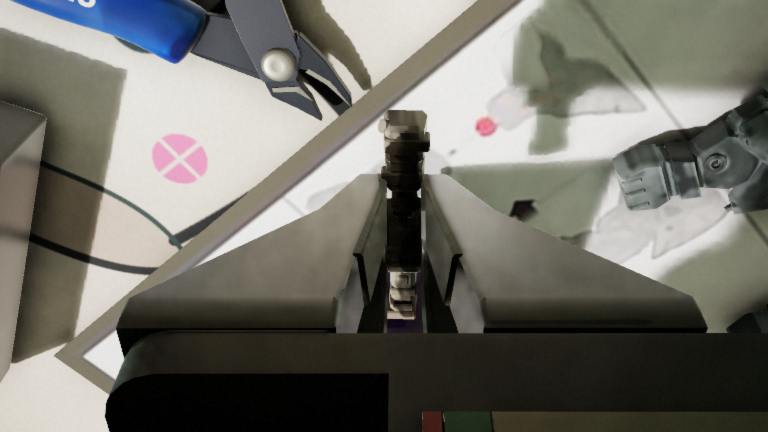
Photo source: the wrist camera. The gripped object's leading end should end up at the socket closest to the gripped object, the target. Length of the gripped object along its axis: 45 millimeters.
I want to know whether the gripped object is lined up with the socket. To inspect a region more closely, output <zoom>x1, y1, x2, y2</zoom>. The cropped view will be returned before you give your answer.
<zoom>290, 150, 470, 330</zoom>
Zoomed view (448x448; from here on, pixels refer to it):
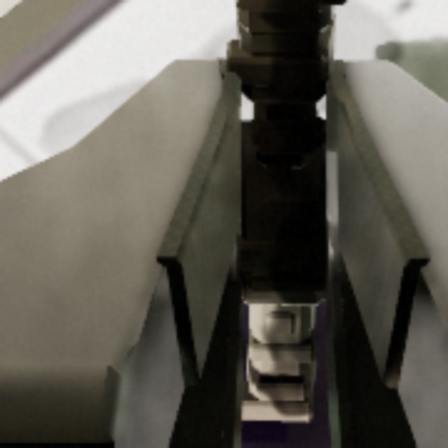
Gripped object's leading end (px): (275, 396)
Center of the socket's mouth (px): (248, 406)
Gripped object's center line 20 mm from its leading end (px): (277, 204)
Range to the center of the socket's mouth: 16.4 cm
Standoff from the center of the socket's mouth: 2.1 mm
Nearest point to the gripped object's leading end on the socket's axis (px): (246, 393)
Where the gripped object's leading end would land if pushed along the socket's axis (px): (277, 410)
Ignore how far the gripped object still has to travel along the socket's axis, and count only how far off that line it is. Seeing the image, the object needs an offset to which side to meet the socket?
The left
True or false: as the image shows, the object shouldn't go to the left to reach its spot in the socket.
False
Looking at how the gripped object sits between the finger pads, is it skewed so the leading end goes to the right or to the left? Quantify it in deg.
0 deg
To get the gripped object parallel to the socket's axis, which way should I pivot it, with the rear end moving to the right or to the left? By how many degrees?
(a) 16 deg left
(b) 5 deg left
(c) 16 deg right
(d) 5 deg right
b
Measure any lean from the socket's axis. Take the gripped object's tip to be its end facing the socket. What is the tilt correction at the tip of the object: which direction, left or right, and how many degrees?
Right, 5°
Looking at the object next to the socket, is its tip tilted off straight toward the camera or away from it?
Its tip is tilted off toward the camera.
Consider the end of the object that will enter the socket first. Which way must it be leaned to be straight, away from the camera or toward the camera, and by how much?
Away from the camera, 13°
